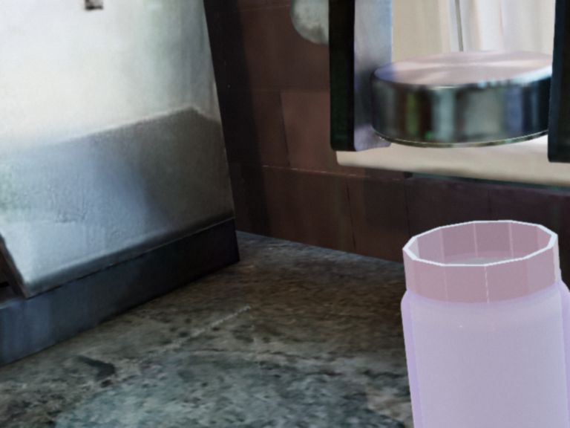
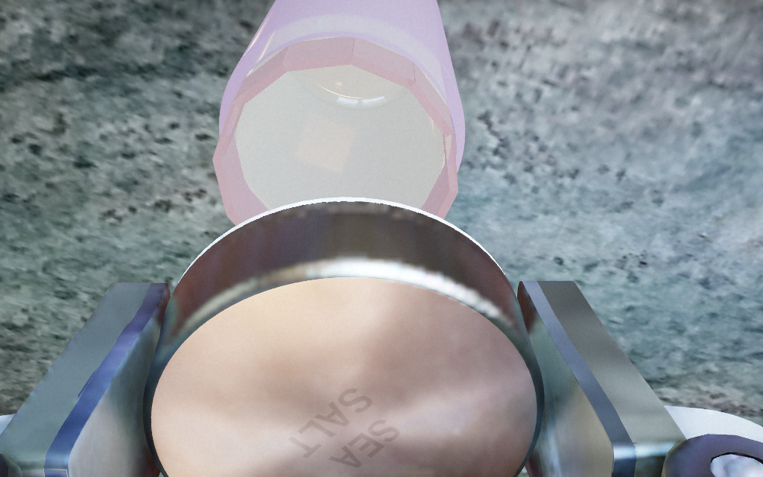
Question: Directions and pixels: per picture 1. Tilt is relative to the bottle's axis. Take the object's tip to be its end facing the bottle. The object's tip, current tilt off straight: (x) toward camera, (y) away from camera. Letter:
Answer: y
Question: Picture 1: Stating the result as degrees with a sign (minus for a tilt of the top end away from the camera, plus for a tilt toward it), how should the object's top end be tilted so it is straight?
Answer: -4°
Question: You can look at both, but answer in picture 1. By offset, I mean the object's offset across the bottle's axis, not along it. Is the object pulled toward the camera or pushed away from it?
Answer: pulled
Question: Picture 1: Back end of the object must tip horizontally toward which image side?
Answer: Left
